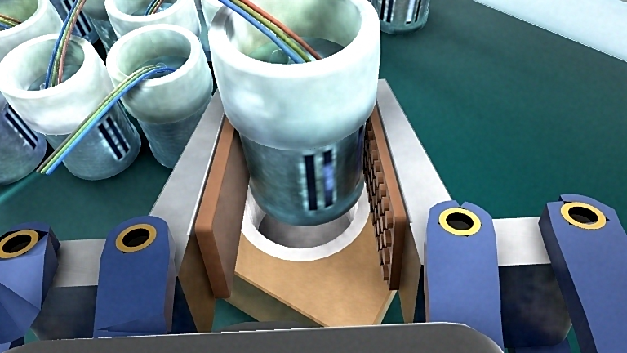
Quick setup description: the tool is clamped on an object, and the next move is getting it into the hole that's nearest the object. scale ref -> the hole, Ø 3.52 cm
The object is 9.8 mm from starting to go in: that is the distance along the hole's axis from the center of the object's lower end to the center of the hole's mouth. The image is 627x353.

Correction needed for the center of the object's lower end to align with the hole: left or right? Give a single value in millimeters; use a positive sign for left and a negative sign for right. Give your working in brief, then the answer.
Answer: Bottom at [307, 178], hole at [302, 196]
Gap along the axis ≈ 9.8 mm
Pushed straight in, it lands at [308, 195]
Its miss has a component of 6.1 px right
Scale that way ≈ 3.18 px/mm
Offset = 6.1 / 3.18 = 1.9 mm
Answer: 1.9
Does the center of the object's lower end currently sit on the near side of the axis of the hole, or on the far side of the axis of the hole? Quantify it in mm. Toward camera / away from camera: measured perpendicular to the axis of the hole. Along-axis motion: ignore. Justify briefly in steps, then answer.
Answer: Bottom at [307, 178], hole at [302, 196]
Gap along the axis ≈ 9.8 mm
Pushed straight in, it lands at [308, 195]
Its miss has a component of 0.9 px to the far side
Scale that way ≈ 2.71 px/mm
Offset = 0.9 / 2.71 = 0.3 mm
Answer: 0.3 mm to the far side
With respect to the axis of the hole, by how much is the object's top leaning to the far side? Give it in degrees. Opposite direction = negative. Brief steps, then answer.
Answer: If it were straight, the object would be seen about 34° from end-on
It's seen about 38° from end-on
Its top leans 38 - 34 = 4° to the far side, so its bottom points to the near side
Answer: 4
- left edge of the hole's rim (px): [245, 200]
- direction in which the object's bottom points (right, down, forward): [0.04, 0.62, 0.79]
